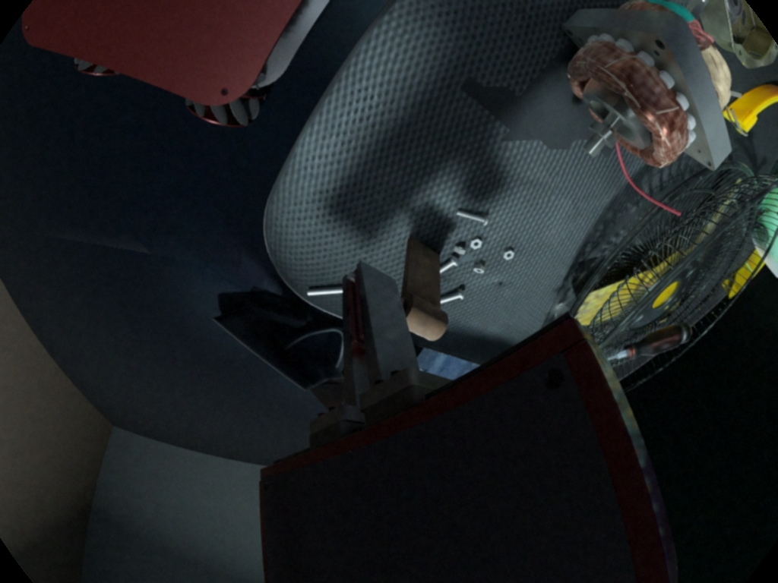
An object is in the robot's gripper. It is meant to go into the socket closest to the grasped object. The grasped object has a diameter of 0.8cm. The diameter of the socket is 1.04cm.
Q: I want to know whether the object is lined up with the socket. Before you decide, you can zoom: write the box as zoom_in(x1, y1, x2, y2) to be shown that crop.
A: zoom_in(350, 260, 450, 360)
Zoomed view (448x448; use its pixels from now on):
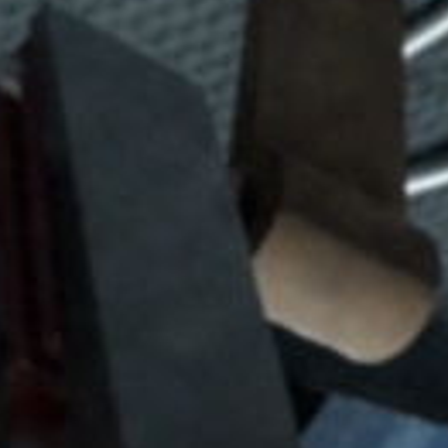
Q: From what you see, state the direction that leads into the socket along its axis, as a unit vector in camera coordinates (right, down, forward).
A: [0.79, 0.42, 0.45]
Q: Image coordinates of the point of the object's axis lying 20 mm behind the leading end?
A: (101, 127)
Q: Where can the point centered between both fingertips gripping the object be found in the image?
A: (87, 89)
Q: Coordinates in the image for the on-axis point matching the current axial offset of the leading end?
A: (229, 212)
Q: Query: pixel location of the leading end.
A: (225, 202)
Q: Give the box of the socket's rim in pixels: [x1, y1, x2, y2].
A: [206, 175, 260, 253]
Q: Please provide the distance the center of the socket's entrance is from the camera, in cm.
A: 17.3 cm
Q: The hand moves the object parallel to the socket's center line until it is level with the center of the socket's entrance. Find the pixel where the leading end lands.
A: (229, 204)
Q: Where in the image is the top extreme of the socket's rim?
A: (252, 176)
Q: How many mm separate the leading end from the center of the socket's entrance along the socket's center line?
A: 0.6 mm
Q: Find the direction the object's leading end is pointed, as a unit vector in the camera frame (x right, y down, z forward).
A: [0.73, 0.45, 0.51]
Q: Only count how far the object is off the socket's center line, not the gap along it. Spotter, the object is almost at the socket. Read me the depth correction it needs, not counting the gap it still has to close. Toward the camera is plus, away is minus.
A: +1.8 mm
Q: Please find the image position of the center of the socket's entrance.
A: (233, 214)
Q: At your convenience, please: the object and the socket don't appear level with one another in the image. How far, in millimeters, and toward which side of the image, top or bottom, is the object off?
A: Toward the top, 0.9 mm
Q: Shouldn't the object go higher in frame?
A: No
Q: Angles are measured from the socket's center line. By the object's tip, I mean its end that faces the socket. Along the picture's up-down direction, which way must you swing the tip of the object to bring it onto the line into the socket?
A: Upward
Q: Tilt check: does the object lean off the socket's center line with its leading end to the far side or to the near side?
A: Far side
